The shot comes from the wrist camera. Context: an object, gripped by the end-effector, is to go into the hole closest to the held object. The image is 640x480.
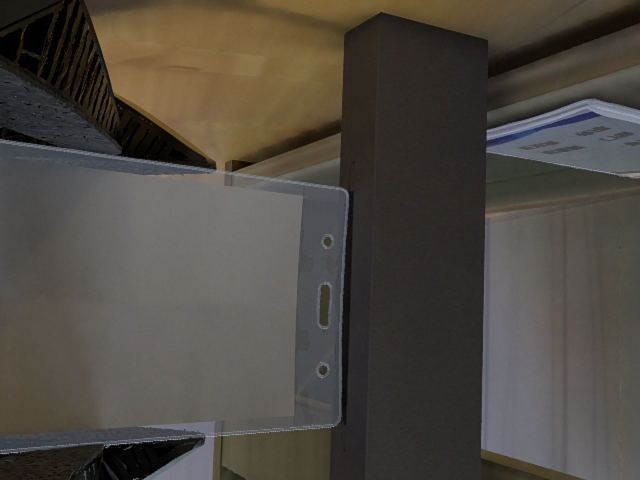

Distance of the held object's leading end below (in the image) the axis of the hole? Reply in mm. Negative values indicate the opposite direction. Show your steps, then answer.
Leading end at (343, 305), hole at (346, 303)
Gap along the axis ≈ 0.8 mm
Pushed straight in, it lands at (346, 305)
Its miss has a component of 2.1 px down in the image
Scale that way ≈ 3.16 px/mm
Offset = 2.1 / 3.16 = 0.7 mm
Final answer: +0.7
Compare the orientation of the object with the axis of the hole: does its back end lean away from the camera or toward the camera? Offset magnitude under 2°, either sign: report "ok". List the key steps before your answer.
If it were straight, the object would be seen about 59° from end-on
It's seen about 54° from end-on
Its back end leans 59 - 54 = 5° toward the camera, so its leading end points away from the camera
Final answer: Toward
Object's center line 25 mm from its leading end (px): (276, 303)
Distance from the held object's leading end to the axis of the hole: 0.7 mm
